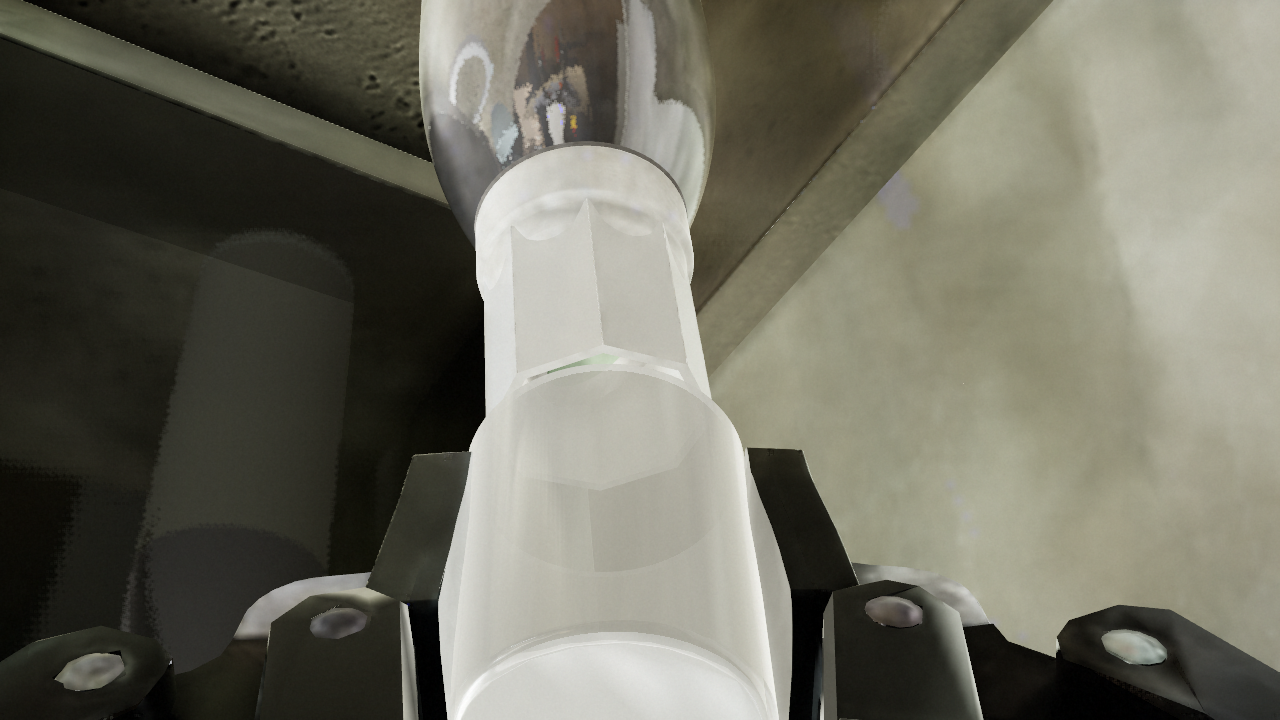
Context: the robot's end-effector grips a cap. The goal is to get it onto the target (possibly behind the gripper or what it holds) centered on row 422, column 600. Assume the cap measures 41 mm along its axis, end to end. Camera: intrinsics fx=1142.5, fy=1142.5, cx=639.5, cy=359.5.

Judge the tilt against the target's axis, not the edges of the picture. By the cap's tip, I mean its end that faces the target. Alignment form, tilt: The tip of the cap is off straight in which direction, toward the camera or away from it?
The tip is off straight by 13° away from the camera.

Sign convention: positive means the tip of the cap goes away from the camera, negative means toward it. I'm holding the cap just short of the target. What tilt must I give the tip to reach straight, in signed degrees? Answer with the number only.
-13

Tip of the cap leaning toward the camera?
No

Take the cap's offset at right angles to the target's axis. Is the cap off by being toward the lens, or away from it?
Away from the lens, 1.7 mm.

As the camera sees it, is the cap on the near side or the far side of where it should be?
the far side

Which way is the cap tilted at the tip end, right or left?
Right

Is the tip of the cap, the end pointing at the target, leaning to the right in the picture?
Yes
